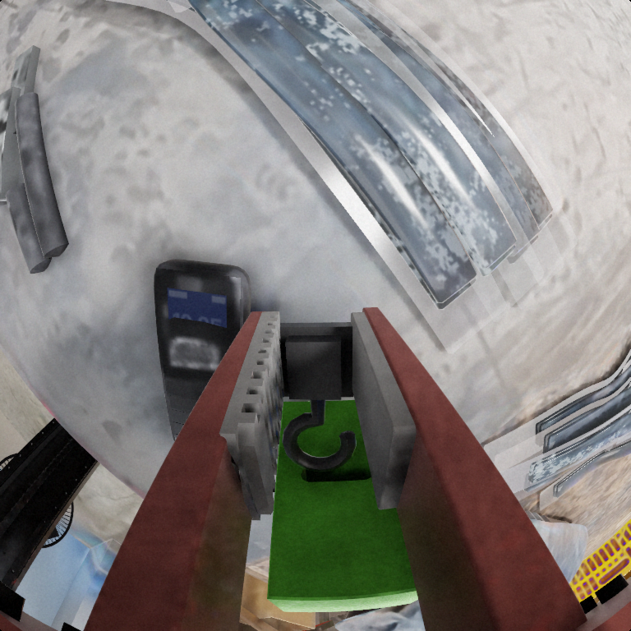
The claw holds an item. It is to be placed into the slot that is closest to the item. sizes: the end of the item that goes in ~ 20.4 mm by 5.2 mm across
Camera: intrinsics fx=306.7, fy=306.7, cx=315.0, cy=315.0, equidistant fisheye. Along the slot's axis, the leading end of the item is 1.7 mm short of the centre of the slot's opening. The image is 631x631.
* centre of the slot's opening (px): [337, 472]
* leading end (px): [319, 470]
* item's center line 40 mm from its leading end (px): [315, 339]
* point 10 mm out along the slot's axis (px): [338, 454]
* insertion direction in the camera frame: [0.02, 0.87, 0.50]
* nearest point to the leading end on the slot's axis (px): [337, 469]
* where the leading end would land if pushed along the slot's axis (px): [320, 473]
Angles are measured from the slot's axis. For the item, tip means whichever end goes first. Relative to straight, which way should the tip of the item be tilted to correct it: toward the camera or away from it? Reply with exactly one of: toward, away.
away
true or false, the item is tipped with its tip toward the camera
true
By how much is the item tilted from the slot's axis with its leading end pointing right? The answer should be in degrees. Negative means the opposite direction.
1
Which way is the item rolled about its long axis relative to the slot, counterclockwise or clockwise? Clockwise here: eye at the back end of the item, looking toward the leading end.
clockwise
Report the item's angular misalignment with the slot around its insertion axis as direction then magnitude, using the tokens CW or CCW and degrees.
CW 5
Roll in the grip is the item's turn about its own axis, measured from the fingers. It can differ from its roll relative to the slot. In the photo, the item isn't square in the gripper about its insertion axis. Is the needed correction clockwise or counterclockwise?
Counterclockwise
